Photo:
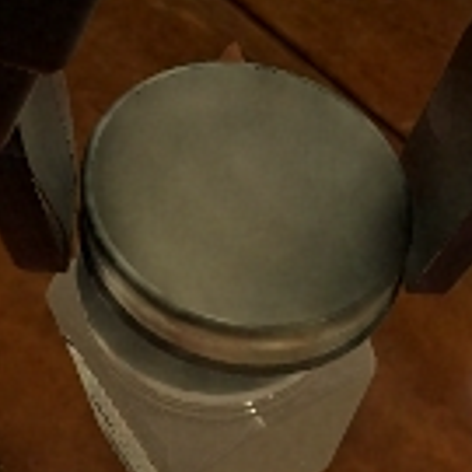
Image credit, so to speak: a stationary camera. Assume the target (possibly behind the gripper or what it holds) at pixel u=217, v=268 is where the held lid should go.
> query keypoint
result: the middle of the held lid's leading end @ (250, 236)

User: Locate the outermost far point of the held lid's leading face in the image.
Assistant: (250, 109)
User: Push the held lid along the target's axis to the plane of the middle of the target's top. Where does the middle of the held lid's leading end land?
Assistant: (249, 260)
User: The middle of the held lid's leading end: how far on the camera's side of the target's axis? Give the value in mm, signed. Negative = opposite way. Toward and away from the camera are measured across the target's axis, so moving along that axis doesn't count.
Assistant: -1.7
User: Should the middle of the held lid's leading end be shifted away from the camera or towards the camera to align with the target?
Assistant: Towards
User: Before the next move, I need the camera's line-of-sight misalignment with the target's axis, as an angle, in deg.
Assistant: 24.0
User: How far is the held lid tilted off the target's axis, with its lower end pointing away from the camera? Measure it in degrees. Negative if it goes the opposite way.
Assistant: -7.4
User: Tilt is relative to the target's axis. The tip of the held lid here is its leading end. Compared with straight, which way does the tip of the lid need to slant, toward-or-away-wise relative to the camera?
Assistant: Away from the camera
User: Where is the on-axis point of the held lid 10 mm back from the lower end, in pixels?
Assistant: (256, 194)
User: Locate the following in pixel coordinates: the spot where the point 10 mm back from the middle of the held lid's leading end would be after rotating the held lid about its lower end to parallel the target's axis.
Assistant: (252, 202)
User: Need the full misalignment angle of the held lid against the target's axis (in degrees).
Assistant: 8.1
